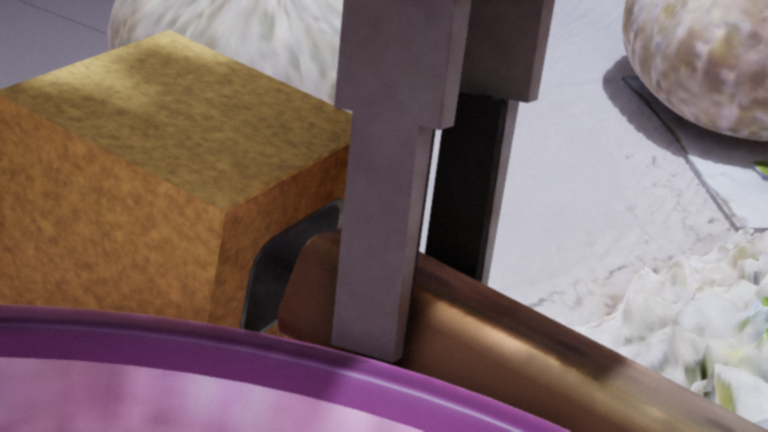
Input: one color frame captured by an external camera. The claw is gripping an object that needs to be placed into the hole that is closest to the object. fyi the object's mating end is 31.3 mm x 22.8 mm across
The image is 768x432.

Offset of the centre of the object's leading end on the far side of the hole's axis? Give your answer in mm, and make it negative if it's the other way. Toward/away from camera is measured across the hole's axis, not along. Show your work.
Leading end at (319, 273), hole at (293, 269)
Gap along the axis ≈ 5.1 mm
Pushed straight in, it lands at (300, 263)
Its miss has a component of 3.4 px farther from the camera
Scale that way ≈ 1.88 px/mm
Offset = 3.4 / 1.88 = 1.8 mm
Final answer: 1.8
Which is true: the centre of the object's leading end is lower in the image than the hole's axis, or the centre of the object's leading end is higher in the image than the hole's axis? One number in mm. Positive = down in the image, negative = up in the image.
-1.8
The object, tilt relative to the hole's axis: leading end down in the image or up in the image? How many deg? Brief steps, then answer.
Leading end at (319, 273)
50 mm back along its center line: (527, 382)
If it were straight, that would be at (527, 381)
The difference has a component of 1.2 px down in the image
At about 5.06 px/mm, that's 1.2 / 5.06 = 0.2 mm
Its rear end leans asin(0.2 / 50) = 0° that way
Final answer: 0 degrees
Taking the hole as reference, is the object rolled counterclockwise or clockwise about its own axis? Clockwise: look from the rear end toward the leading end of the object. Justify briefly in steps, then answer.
Across its leading end, its midline runs from (301, 321) to (338, 224)
Matched to the hole, that would run from (309, 316) to (330, 228)
So it's rolled about 17° clockwise
Final answer: clockwise
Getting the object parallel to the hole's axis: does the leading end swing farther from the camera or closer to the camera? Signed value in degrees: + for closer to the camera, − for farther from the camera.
-1
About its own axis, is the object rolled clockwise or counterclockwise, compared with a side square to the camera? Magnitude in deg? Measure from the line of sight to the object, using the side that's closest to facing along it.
18 degrees counterclockwise
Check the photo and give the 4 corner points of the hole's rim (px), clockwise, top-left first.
(257, 250), (343, 197), (324, 285), (240, 345)
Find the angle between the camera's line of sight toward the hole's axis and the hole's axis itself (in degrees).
66
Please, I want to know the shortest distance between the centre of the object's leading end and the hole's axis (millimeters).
2.5
